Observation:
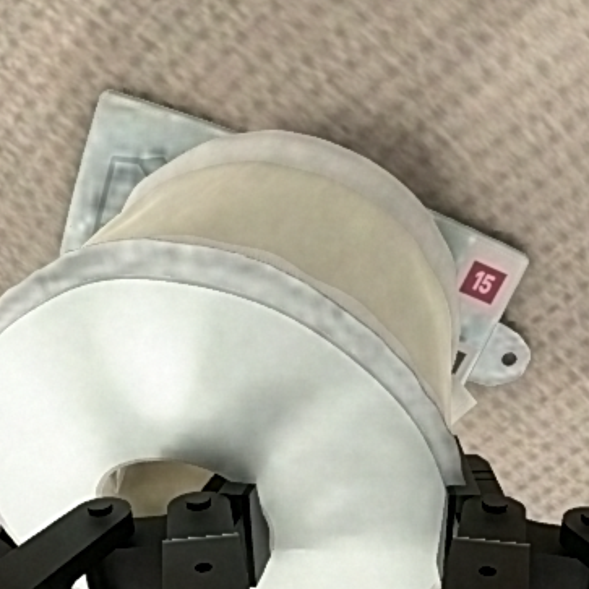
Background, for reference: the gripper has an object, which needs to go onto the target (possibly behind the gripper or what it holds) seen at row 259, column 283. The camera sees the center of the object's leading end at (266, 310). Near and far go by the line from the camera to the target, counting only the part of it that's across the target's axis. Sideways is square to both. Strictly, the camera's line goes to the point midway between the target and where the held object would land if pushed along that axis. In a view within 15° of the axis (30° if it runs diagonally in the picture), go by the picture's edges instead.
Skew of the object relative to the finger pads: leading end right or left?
Right
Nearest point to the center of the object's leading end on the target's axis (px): (275, 279)

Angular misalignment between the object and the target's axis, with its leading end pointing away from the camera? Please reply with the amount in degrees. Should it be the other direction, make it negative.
-8

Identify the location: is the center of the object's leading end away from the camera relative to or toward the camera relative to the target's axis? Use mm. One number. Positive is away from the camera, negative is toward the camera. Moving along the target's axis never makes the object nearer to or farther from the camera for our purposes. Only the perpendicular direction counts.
+12.1

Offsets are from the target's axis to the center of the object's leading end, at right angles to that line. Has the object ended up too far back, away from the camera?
Yes
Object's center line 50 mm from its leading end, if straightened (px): (241, 379)

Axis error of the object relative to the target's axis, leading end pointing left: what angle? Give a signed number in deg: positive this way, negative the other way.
-4

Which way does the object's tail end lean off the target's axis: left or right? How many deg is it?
Left, 4°
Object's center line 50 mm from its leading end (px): (224, 393)
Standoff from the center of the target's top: 22.0 mm
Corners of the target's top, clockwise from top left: (97, 89), (536, 257), (447, 416), (54, 275)
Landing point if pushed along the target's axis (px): (274, 287)
